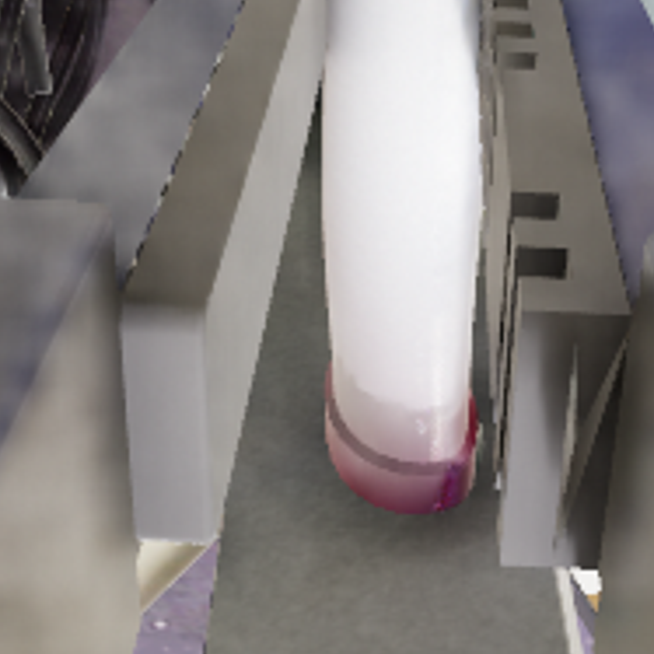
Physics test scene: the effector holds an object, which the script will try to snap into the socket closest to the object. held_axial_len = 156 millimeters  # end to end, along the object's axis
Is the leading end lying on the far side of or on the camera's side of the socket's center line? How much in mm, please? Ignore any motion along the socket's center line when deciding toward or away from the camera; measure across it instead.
Camera's side, 5 mm
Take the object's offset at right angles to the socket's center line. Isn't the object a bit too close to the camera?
Yes
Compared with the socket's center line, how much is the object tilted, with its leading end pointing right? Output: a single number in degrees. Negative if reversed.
-11.4
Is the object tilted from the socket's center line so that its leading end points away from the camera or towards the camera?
Away
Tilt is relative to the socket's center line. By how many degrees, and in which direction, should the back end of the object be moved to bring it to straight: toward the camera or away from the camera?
12.1°, away from the camera
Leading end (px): (400, 446)
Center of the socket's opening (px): (407, 438)
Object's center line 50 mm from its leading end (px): (418, 31)
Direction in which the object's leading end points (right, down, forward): [-0.02, 0.82, 0.57]
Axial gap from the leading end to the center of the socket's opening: 4 mm
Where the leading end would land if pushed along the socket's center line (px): (409, 478)
